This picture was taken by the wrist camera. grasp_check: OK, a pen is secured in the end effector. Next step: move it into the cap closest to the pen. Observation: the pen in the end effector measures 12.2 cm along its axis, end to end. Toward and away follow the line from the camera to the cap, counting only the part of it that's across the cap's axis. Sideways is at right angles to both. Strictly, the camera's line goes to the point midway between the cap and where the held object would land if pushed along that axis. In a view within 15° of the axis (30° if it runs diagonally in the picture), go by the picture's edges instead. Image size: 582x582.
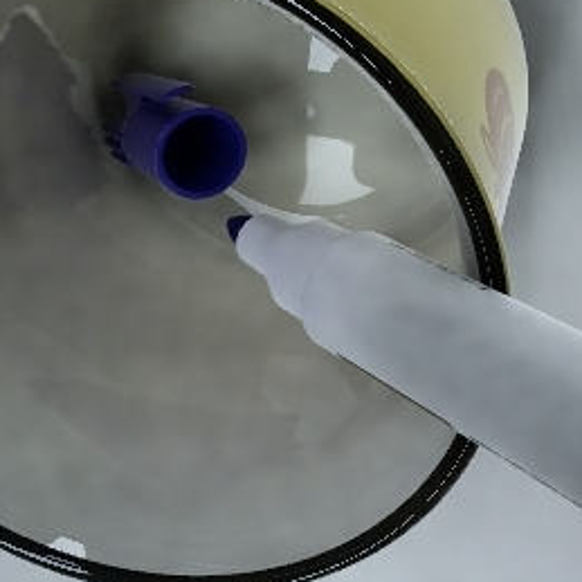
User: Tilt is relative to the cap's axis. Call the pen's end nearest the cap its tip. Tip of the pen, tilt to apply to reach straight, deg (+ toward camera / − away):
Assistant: -14°
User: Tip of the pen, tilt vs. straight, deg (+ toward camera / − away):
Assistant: 14°
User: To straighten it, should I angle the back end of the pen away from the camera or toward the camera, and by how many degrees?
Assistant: Toward the camera, 14 degrees
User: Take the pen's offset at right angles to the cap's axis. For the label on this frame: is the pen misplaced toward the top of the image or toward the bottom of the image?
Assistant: Bottom
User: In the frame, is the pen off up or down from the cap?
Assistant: down
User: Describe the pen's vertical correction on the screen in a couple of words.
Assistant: Move it up
